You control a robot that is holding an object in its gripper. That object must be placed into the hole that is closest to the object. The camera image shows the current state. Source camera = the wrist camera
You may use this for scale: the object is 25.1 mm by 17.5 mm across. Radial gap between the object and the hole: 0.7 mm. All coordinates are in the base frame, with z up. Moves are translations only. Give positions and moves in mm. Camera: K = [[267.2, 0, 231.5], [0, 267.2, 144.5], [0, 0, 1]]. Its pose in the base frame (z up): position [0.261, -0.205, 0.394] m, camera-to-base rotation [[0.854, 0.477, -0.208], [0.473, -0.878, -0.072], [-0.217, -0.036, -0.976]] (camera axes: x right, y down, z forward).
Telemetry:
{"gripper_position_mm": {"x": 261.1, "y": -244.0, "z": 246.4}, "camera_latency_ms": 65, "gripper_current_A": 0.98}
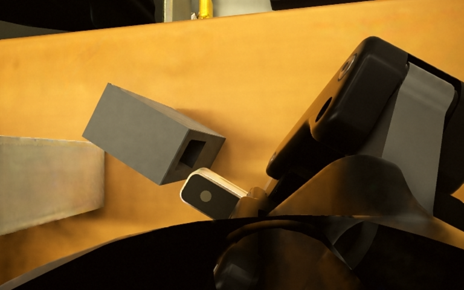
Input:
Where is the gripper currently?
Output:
{"x": 261.1, "y": -244.0, "z": 246.4}
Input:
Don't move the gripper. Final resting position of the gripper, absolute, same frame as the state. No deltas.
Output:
{"x": 261.1, "y": -244.0, "z": 246.4}
